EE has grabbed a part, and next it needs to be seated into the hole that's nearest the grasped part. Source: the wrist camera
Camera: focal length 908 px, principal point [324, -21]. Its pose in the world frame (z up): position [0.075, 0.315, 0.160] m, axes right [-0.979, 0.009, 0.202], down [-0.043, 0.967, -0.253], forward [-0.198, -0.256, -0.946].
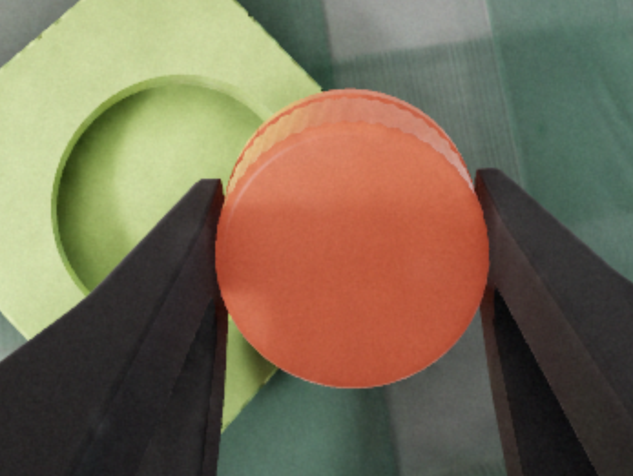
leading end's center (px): [349, 211]
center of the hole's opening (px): [181, 199]
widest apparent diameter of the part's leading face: 249 px
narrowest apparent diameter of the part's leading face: 241 px
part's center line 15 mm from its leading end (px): [351, 254]
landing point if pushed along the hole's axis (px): [335, 212]

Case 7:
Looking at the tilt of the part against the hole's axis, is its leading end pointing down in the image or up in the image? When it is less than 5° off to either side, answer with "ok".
up

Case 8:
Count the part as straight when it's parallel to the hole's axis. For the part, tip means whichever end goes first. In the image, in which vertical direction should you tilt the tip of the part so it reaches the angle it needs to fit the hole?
Down

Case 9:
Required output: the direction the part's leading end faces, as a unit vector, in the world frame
[-0.21, -0.33, -0.92]

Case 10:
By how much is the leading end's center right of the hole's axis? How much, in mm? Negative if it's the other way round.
21.7

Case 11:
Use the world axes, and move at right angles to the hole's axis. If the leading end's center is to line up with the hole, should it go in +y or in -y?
-y

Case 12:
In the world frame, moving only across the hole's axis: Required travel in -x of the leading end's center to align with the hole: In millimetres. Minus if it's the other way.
-21.6

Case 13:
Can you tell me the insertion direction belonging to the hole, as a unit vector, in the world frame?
[0.00, 0.00, -1.00]

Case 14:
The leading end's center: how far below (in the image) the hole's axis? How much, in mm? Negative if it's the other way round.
1.7

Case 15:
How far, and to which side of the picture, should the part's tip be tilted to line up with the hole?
11.7° to the left

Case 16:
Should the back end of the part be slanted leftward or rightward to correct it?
It should be slanted rightward.

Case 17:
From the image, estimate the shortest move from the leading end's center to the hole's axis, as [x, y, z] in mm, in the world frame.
[21.6, -1.9, 0.0]
